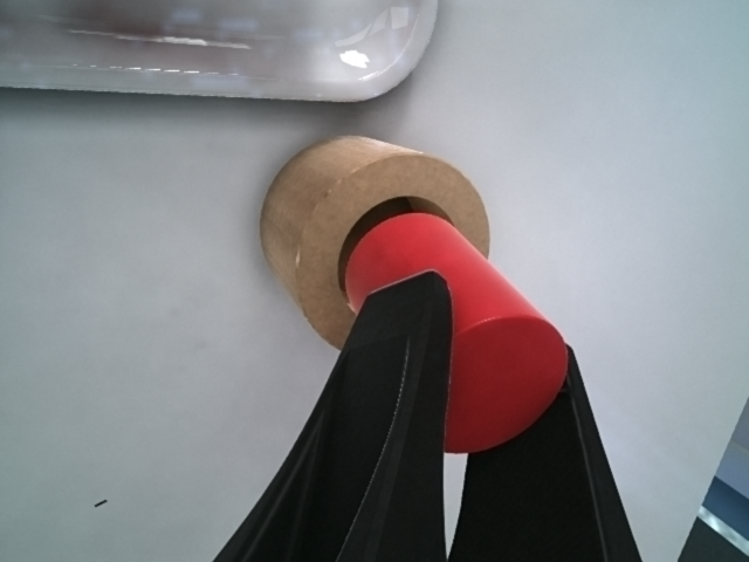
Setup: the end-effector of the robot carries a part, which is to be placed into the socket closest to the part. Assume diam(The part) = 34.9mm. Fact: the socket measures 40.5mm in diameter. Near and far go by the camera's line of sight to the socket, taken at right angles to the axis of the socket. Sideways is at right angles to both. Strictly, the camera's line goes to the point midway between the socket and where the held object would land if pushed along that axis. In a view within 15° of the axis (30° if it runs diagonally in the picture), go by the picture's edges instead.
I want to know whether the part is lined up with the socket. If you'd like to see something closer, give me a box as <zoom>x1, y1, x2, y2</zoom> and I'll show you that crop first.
<zoom>250, 60, 600, 410</zoom>
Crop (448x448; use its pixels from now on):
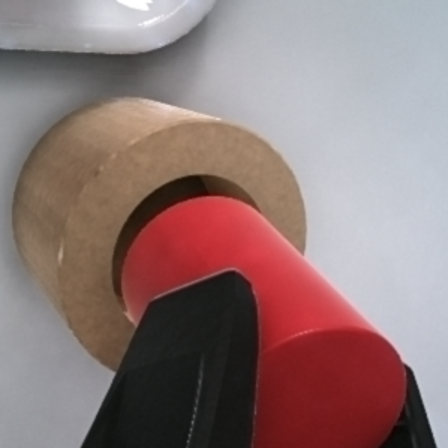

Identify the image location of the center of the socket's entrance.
x=192, y=260

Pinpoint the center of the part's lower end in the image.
x=200, y=271

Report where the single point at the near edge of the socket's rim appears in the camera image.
x=129, y=215

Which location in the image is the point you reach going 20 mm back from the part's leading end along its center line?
x=235, y=321

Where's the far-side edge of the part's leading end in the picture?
x=252, y=308

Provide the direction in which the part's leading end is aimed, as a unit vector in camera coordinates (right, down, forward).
[-0.28, -0.49, 0.83]

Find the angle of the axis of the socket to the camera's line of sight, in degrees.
33.4

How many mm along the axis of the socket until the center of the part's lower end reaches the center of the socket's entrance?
13 mm

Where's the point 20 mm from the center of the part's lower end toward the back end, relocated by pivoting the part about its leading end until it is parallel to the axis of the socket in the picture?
x=249, y=306

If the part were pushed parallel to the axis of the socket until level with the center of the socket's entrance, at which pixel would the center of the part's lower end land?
x=174, y=253

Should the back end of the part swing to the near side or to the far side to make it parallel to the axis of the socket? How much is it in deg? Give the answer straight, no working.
0.7 deg to the far side

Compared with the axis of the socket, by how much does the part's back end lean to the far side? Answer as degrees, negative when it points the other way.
-0.7

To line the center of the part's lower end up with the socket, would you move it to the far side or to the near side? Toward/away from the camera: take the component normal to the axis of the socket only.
far side

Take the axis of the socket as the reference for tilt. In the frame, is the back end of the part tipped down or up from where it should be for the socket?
down

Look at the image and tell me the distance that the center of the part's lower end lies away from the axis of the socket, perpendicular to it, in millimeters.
5
